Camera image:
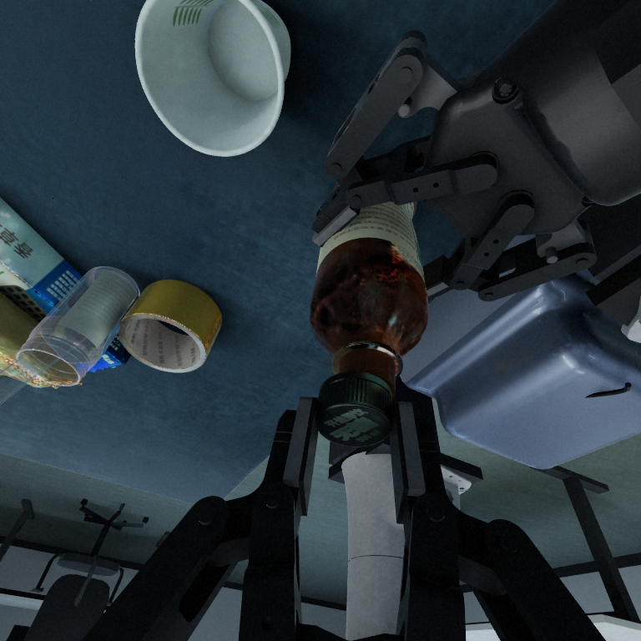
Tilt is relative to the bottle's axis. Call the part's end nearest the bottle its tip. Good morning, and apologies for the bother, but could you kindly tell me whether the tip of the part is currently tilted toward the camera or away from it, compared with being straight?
Away

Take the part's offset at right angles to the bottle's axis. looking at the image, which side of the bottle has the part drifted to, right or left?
left

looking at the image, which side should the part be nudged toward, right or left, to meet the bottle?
right

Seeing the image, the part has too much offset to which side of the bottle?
The left

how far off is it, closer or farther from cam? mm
closer, 2 mm
